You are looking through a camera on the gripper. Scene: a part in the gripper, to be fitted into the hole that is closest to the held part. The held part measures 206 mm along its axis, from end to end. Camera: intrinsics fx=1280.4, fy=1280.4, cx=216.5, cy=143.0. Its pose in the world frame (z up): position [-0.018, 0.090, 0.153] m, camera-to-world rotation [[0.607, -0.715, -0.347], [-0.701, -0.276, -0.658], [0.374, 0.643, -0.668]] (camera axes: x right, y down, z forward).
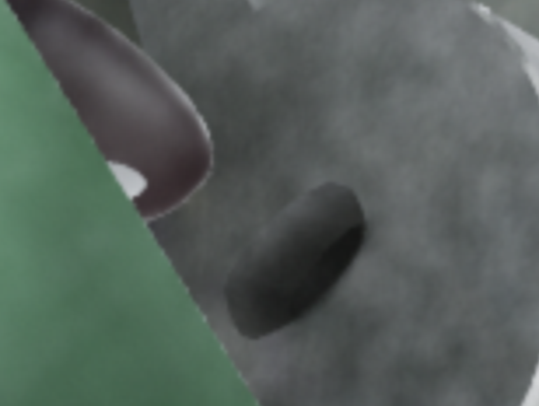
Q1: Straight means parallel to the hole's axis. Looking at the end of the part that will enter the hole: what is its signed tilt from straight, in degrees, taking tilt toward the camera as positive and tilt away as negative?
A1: 5°
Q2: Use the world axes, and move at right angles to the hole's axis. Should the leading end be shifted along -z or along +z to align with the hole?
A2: -z
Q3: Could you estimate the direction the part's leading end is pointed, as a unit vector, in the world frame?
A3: [0.01, -1.00, 0.09]
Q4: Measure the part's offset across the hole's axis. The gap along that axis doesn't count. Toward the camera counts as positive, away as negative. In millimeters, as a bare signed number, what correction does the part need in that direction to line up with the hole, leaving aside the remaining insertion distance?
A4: -4.6
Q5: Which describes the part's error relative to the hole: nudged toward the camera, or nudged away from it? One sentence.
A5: It's nudged toward the camera.
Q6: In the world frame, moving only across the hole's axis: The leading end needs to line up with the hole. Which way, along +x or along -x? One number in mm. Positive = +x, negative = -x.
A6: -5.8
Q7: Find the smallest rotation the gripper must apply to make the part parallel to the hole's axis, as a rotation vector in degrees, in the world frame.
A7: [5, 0, -1]
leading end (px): [189, 179]
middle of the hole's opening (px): [292, 260]
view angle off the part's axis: 54 degrees
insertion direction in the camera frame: [0.70, 0.28, 0.66]
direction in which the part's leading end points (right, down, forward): [0.74, 0.32, 0.59]
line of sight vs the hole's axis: 44 degrees
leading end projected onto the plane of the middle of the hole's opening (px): [338, 232]
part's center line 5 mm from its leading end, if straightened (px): [146, 163]
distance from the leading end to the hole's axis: 6.0 mm
